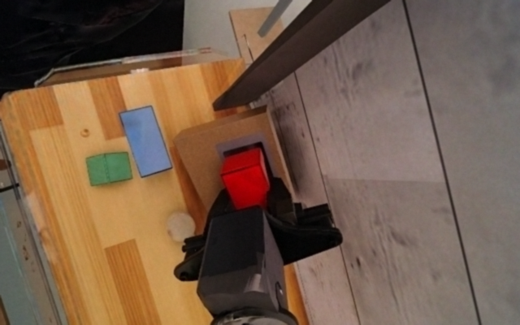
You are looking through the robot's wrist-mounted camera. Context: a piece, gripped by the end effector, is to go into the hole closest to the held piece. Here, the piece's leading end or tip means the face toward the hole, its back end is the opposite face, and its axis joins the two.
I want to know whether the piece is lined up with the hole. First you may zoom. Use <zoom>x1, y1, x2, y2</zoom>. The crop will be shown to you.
<zoom>190, 100, 330, 240</zoom>
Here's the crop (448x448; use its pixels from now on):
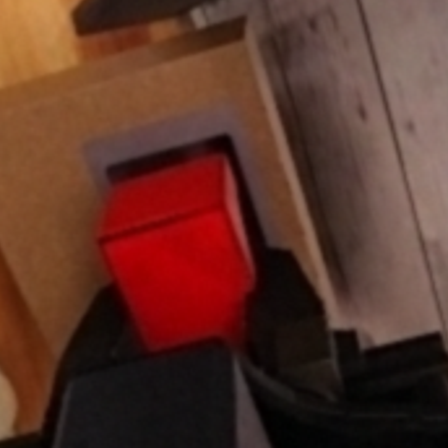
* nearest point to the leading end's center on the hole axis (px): (201, 283)
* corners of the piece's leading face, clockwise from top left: (111, 185), (224, 150), (294, 353), (191, 381)
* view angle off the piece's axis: 28.6°
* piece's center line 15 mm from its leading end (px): (205, 303)
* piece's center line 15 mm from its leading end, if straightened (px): (202, 305)
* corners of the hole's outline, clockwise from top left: (103, 166), (229, 132), (299, 339), (184, 365)

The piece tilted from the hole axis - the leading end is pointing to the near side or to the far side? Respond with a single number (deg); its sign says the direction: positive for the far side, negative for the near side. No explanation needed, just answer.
2.7

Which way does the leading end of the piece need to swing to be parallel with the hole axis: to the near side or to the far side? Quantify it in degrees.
near side, 2.7°

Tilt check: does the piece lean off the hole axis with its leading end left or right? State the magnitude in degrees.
left, 2.7°

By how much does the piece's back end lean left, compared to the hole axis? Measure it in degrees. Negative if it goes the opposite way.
-2.7
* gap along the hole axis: 13 mm

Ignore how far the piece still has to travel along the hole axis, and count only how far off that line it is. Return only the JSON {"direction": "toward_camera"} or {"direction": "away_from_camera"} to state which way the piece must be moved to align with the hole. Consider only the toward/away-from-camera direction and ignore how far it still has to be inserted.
{"direction": "away_from_camera"}

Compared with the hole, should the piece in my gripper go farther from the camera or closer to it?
It should go farther from the camera.
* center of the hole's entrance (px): (205, 257)
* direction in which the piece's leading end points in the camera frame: [0.00, -0.40, 0.92]
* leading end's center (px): (207, 272)
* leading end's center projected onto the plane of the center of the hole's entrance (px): (210, 247)
